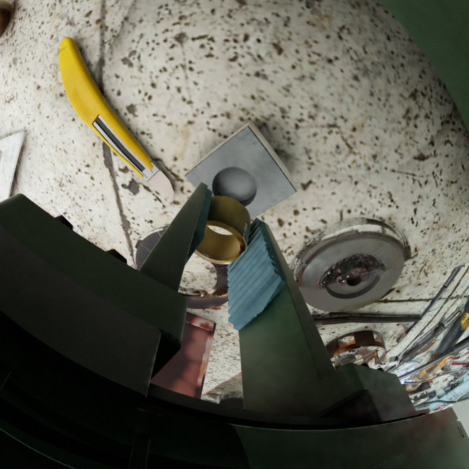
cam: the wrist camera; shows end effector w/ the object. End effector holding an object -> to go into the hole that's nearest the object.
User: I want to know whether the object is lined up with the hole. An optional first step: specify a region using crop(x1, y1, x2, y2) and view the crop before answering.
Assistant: crop(170, 150, 290, 270)
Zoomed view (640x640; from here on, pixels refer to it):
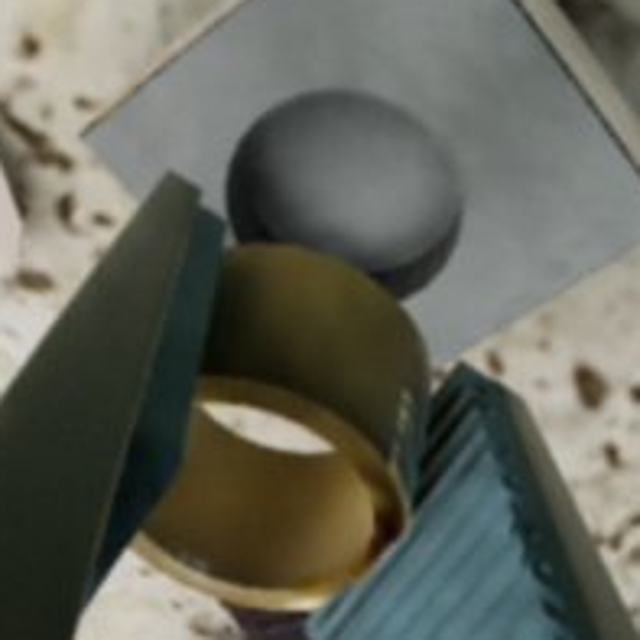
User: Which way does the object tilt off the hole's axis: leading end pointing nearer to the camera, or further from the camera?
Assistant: nearer
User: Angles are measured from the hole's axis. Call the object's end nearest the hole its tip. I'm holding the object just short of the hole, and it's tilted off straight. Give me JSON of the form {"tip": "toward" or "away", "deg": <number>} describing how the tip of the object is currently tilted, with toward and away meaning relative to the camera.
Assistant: {"tip": "toward", "deg": 10}
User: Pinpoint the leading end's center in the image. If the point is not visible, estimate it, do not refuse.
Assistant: (287, 366)
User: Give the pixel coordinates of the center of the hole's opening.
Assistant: (343, 204)
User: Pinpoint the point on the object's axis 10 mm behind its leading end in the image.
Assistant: (262, 443)
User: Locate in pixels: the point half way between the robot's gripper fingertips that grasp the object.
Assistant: (274, 401)
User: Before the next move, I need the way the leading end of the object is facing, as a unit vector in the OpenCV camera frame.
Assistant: [0.17, -0.68, 0.71]
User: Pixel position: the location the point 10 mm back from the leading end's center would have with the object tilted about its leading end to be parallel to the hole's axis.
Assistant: (268, 427)
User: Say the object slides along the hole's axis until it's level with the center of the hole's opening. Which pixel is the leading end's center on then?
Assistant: (337, 205)
